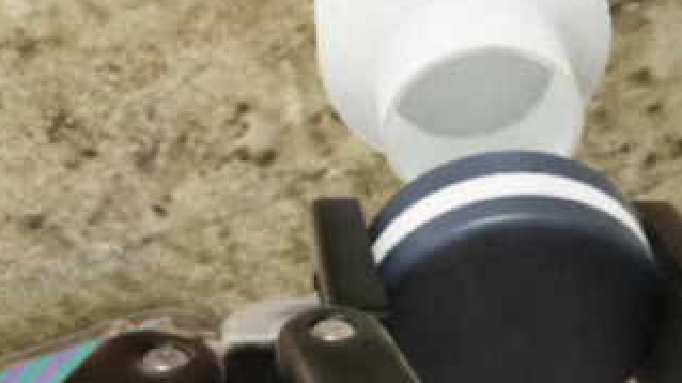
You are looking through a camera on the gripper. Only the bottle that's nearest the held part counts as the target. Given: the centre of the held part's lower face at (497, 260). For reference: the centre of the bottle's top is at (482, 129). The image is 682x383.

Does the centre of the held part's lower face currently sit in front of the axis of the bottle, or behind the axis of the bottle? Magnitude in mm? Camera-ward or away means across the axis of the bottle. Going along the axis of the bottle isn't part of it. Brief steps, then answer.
Leading end at (497, 260), bottle at (482, 129)
Gap along the axis ≈ 26.8 mm
Pushed straight on, it lands at (472, 146)
Its miss has a component of 13.6 px away from the viewer
Scale that way ≈ 4.96 px/mm
Offset = 13.6 / 4.96 = 2.7 mm
Answer: 2.7 mm behind
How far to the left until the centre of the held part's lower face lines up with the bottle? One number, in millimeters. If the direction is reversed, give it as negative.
-2.1
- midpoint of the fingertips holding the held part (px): (487, 259)
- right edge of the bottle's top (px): (583, 107)
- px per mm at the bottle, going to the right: 6.4
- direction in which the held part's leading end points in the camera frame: [0.02, -0.60, 0.80]
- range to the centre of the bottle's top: 18.9 cm
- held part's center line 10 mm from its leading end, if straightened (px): (508, 311)
